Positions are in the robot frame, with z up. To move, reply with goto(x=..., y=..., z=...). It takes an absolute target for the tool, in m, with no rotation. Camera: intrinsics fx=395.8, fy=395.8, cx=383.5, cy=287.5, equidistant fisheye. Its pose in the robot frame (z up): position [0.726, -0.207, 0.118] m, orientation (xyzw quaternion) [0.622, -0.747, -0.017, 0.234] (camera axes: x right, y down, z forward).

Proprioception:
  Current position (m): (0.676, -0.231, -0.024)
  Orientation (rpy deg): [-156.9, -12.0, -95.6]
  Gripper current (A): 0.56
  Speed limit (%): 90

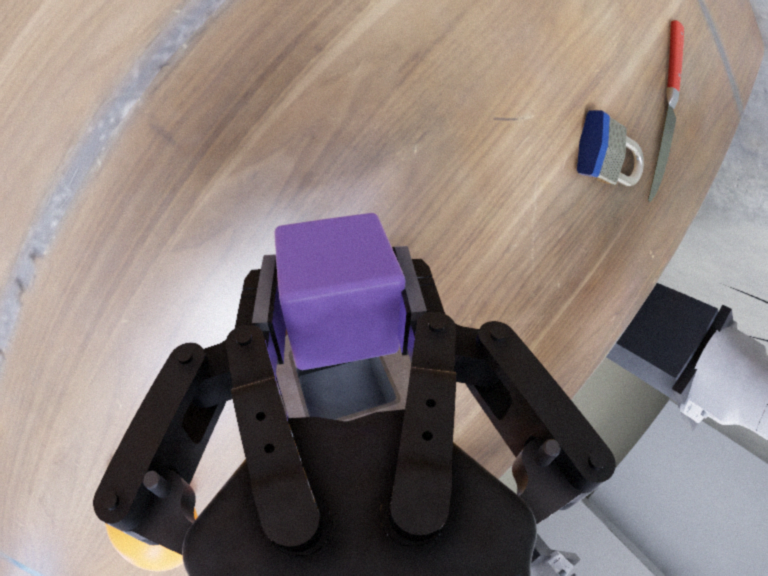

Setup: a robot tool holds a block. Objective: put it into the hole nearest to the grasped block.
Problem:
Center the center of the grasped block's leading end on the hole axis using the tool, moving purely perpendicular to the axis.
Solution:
goto(x=0.674, y=-0.230, z=-0.021)
